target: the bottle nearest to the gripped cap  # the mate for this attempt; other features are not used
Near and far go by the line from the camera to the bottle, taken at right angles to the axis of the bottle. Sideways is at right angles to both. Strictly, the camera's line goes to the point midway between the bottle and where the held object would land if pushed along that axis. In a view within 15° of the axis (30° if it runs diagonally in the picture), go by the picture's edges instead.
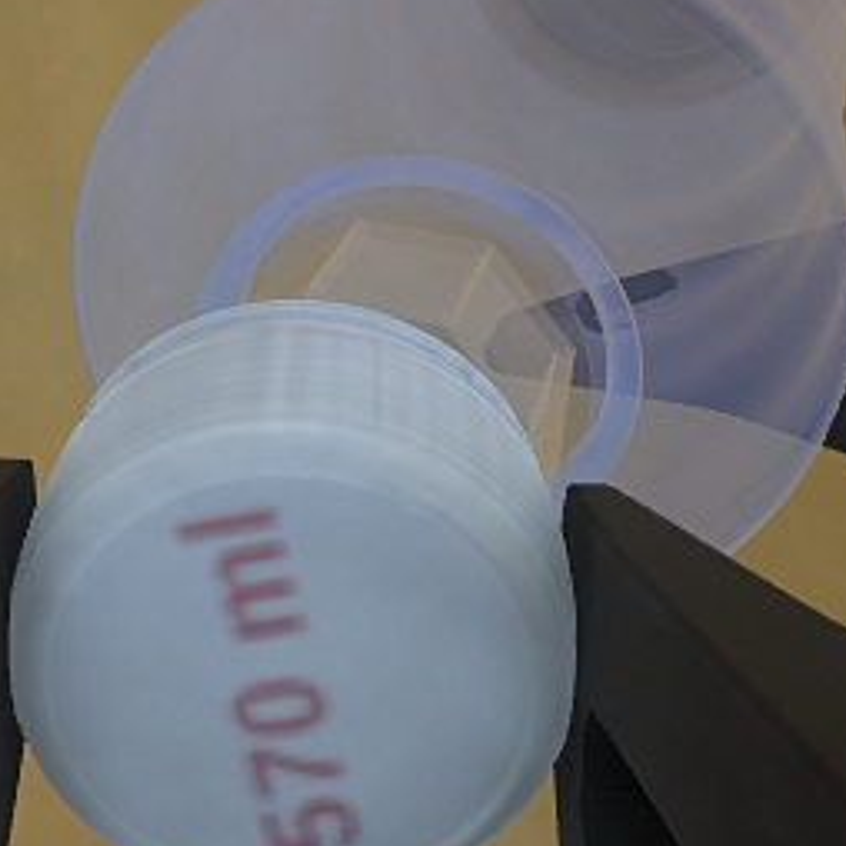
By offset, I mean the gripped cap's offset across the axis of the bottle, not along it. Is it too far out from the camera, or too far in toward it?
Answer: Too far in toward the camera, 2.5 mm.
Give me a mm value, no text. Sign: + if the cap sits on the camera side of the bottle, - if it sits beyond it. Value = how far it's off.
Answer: 2.5
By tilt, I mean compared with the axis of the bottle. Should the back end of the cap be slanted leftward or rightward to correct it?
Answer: It should be slanted leftward.
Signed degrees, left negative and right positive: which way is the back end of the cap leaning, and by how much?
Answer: +13°
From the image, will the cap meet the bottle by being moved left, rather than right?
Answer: No
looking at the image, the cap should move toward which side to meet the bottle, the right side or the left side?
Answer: the right side
